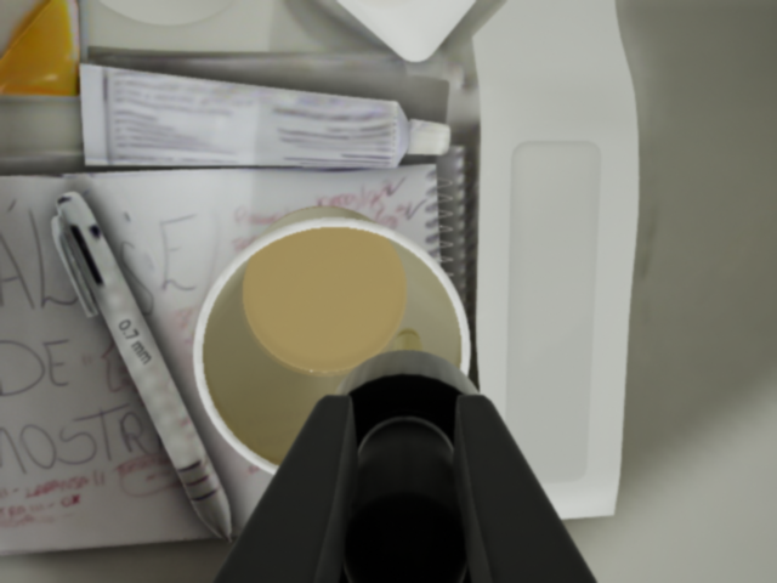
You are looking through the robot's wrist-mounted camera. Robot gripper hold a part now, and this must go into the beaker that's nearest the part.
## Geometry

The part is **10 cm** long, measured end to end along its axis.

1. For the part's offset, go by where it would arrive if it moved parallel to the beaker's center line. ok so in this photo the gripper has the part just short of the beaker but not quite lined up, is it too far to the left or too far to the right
too far to the right
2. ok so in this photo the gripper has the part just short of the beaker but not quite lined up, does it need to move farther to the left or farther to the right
farther to the left
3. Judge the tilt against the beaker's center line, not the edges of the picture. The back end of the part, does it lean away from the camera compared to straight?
No
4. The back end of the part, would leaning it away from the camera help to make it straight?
Yes
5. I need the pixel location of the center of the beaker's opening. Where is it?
(335, 357)
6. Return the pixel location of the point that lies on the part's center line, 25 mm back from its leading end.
(407, 364)
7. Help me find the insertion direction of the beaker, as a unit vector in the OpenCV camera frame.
[-0.12, -0.17, 0.98]
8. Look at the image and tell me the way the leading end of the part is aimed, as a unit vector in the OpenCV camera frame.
[0.03, -0.14, 0.99]
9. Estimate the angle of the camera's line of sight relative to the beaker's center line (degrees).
16
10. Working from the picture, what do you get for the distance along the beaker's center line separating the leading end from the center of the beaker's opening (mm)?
0.9
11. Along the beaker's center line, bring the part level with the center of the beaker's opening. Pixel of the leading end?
(407, 337)
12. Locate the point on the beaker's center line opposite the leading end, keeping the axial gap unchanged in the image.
(335, 358)
